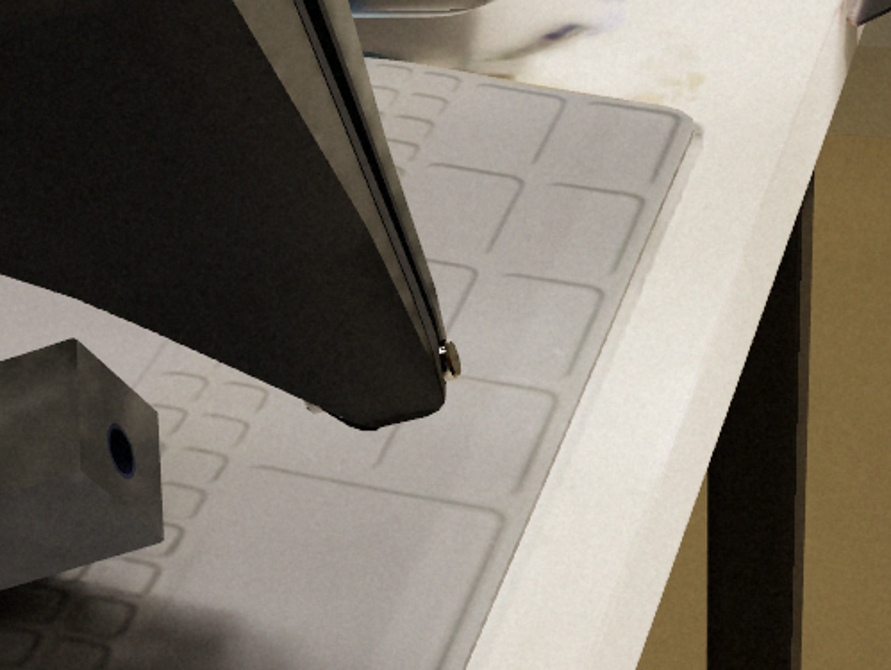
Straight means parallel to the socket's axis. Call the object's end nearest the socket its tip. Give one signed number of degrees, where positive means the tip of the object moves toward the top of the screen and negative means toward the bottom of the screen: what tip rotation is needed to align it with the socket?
-3
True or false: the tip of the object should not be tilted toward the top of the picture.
True
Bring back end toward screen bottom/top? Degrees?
Toward screen top, 3°
